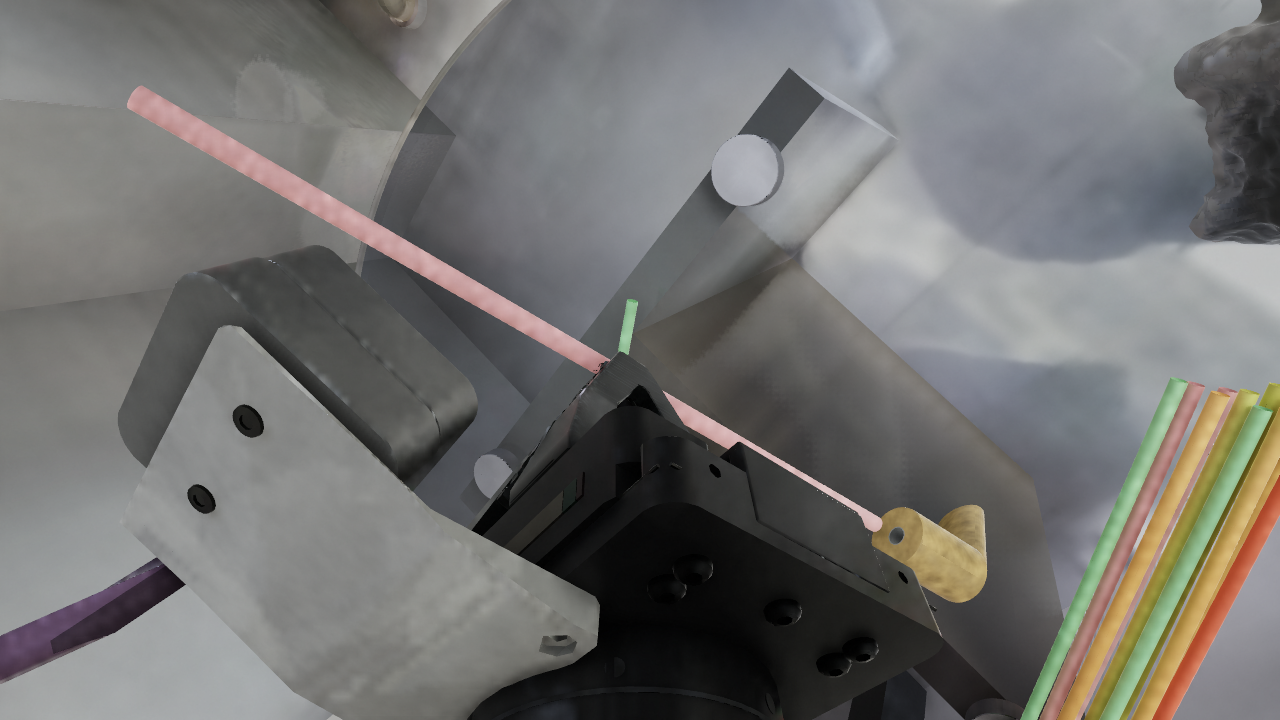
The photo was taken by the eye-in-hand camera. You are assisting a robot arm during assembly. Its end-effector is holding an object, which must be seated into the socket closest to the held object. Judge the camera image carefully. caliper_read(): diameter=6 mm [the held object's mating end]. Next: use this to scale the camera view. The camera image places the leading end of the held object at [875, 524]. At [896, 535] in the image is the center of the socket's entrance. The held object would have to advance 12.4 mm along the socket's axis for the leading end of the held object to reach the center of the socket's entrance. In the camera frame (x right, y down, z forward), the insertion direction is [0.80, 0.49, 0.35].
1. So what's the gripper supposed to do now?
Tilt the object's rear end 4° to the far side, pivoting on its leading end. Shift the object 1 mm to the far side. Then slide it straight in.

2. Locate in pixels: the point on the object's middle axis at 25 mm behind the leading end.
[832, 499]

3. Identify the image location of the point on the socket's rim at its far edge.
[890, 532]

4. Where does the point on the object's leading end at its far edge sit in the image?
[870, 521]

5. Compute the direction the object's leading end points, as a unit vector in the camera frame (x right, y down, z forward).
[0.78, 0.47, 0.41]

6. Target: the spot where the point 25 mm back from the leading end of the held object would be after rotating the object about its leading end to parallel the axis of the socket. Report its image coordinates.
[830, 497]

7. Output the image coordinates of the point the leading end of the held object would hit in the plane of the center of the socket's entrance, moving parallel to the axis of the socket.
[897, 537]
